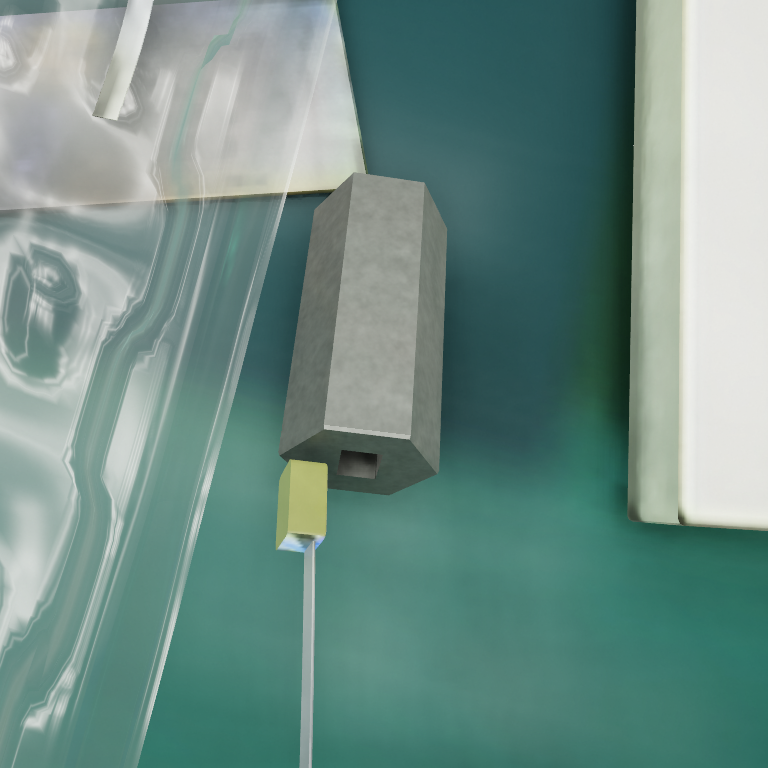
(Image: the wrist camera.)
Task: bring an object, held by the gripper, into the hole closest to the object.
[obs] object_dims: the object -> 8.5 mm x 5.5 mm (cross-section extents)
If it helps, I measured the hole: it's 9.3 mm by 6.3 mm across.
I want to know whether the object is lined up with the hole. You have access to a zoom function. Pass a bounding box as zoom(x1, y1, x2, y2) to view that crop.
zoom(110, 260, 490, 640)
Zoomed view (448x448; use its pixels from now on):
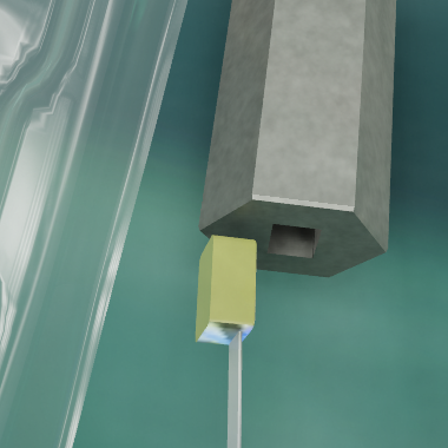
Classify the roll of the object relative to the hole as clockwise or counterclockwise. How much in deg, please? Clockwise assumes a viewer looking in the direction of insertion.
clockwise, 11 deg
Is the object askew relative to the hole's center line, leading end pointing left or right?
left
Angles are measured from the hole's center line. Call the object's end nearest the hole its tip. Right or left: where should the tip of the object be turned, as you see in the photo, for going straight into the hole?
right
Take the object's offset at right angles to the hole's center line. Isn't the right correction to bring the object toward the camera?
No
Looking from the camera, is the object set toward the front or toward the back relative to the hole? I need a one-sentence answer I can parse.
It is set toward the front.
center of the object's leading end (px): (227, 247)
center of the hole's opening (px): (293, 241)
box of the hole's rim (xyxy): [267, 223, 321, 258]
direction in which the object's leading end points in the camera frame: [-0.01, -0.87, 0.49]
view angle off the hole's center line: 65 deg
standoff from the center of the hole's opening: 3.3 mm
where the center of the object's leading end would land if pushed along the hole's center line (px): (230, 224)
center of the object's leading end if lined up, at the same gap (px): (291, 264)
